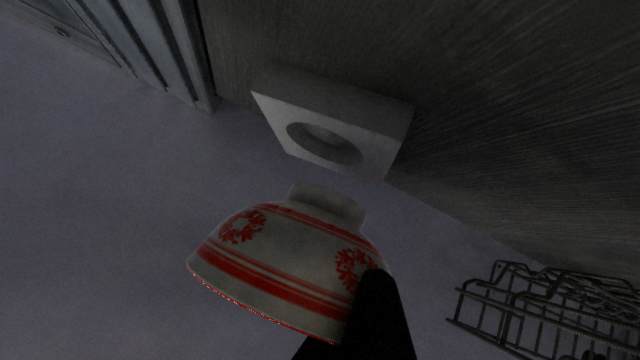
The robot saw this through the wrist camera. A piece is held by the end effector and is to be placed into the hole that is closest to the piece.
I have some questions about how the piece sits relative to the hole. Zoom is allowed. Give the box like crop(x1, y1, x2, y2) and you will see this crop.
crop(170, 40, 490, 360)
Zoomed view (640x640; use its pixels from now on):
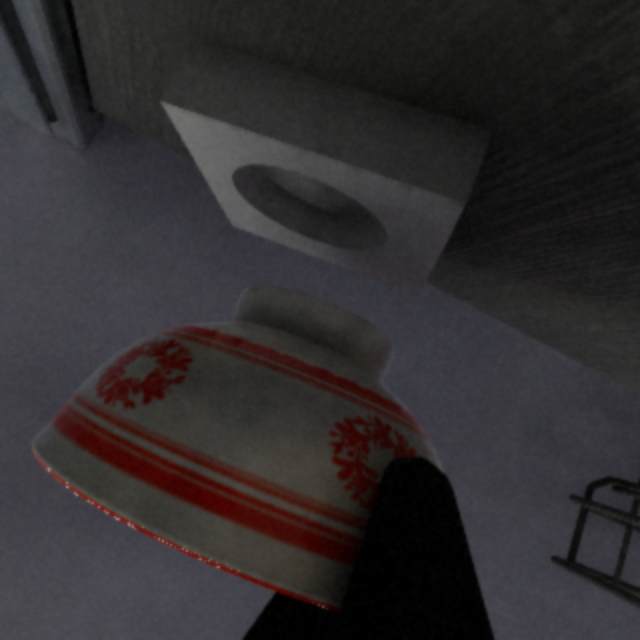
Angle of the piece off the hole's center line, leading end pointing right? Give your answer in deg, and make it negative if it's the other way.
-1
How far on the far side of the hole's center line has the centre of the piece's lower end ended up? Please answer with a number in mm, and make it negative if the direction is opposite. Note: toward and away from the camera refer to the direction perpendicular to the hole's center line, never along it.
-1
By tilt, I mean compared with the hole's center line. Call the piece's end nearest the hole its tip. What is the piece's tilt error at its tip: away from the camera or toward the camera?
The tip is off by 4° away from the camera.
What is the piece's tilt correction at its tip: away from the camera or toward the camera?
The tip needs 4° toward the camera.
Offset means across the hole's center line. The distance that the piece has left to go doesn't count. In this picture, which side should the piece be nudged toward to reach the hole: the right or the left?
It should be nudged toward the left.
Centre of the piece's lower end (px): [318, 319]
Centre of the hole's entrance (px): [308, 211]
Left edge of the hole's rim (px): [232, 178]
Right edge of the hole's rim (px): [385, 244]
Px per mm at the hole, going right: 3.1
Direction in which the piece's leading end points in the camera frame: [0.37, -0.89, 0.28]
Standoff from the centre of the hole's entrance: 31 mm
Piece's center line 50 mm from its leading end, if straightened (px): [251, 480]
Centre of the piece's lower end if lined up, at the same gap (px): [269, 299]
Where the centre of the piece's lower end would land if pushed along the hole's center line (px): [355, 230]
